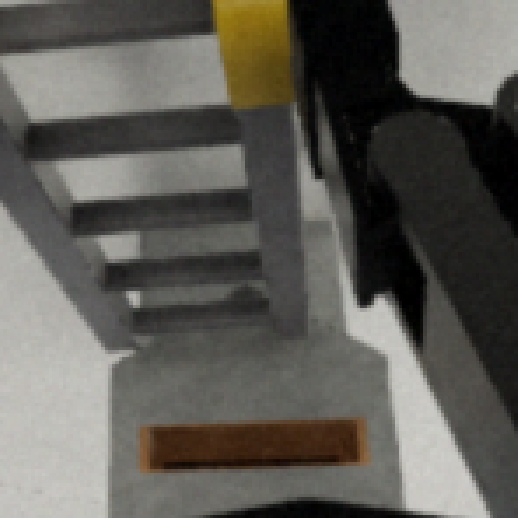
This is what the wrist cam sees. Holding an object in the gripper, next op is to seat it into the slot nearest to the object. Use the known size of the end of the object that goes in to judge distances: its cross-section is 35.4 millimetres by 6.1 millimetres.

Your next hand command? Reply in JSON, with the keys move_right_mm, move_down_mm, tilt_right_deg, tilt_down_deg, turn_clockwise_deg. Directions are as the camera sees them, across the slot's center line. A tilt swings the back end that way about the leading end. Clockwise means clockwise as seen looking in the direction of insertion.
{"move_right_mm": 6.9, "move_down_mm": 17.3, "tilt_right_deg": 4, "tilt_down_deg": 0, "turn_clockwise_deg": 1}
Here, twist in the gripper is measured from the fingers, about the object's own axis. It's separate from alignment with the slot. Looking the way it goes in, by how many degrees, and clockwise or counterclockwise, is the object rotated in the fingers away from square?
It's rotated 6.4° clockwise away from square.
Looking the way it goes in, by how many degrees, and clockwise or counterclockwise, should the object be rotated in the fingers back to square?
It should be rotated 6.4° counterclockwise back to square.
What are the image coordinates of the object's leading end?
(211, 338)
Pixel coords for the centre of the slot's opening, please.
(253, 444)
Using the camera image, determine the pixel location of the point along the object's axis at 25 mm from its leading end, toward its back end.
(195, 297)
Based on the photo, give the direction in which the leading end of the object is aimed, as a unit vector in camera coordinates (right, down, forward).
[0.12, 0.51, 0.85]
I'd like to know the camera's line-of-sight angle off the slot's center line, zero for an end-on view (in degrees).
9.1
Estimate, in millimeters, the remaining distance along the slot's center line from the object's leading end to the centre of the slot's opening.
Can't tell exactly from nearly end-on: probably 0 to 7 mm. A look from the side would help.
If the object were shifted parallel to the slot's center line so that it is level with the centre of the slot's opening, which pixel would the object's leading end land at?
(211, 344)
